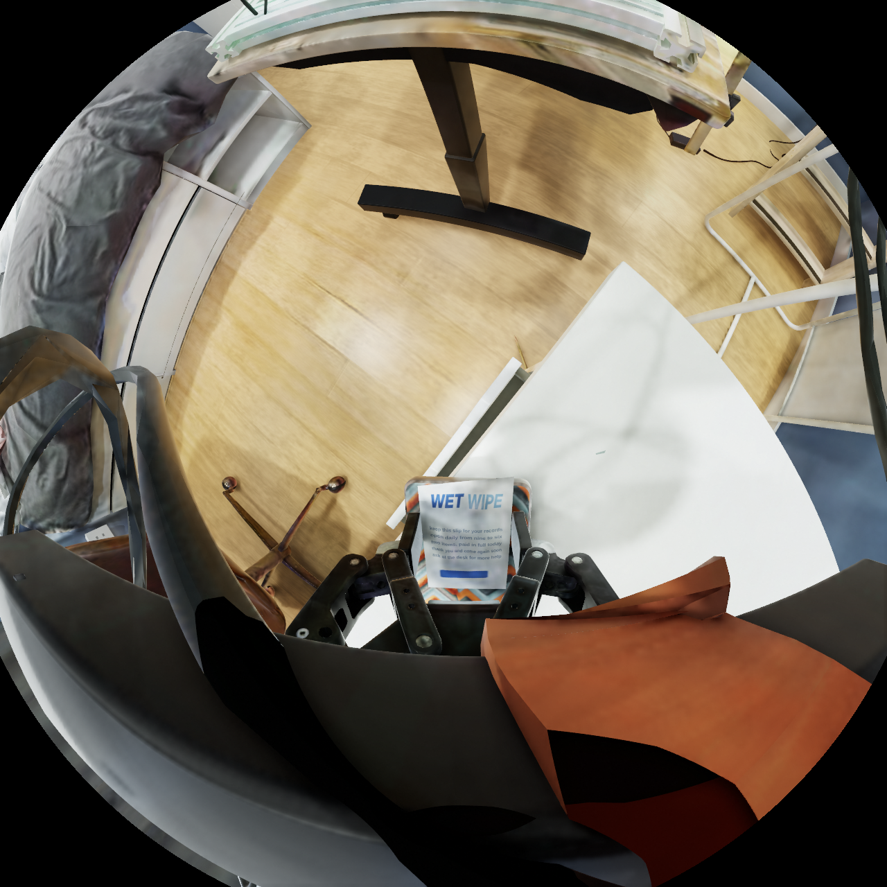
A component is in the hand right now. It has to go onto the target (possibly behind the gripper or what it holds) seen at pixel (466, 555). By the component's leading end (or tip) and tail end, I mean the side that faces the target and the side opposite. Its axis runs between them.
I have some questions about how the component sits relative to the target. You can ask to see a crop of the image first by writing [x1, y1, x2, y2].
[250, 300, 630, 680]
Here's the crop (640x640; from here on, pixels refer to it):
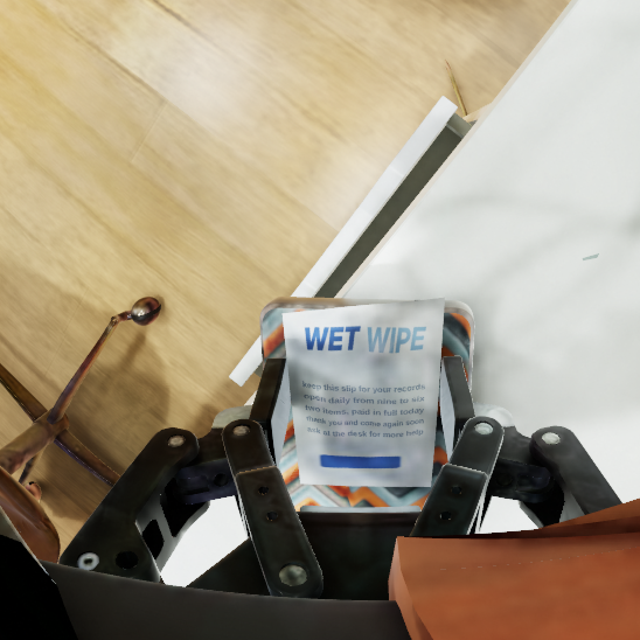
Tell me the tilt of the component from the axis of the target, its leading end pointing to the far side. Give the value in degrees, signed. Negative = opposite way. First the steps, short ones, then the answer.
Leading end at (364, 405)
10 mm back along its center line: (362, 422)
If it were straight, that would be at (360, 418)
The difference has a component of 3.9 px to the far side
At about 2.43 px/mm, that's 3.9 / 2.43 = 1.6 mm
Its tail end leans asin(1.6 / 10) = 9° that way, so its leading end points to the near side
Answer: -9
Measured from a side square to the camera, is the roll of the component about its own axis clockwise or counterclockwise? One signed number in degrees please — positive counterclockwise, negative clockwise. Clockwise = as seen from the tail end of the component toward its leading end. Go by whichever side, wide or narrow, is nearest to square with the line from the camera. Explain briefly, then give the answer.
Across its leading end, its midline runs from (291, 402) to (438, 405)
Square to the camera, that would run from (291, 397) to (437, 410)
So it's rolled about 5° counterclockwise
Answer: 5
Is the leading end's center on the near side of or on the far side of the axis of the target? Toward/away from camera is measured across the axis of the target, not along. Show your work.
Leading end at (364, 405), target at (364, 430)
Gap along the axis ≈ 10.1 mm
Pushed straight on, it lands at (367, 392)
Its miss has a component of 37.1 px to the near side
Scale that way ≈ 2.23 px/mm
Offset = 37.1 / 2.23 = 16.6 mm
Answer: Near side
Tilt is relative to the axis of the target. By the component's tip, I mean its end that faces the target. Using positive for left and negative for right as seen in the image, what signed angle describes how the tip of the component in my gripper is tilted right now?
6°
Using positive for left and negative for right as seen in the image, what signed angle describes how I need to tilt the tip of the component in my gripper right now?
-6°
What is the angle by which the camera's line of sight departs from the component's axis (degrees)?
38
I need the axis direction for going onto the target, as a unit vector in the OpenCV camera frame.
[0.18, -0.20, 0.96]
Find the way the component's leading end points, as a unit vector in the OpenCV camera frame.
[0.11, -0.37, 0.92]
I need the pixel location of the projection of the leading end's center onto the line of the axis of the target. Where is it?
(361, 443)
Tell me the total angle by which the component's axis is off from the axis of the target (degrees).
11
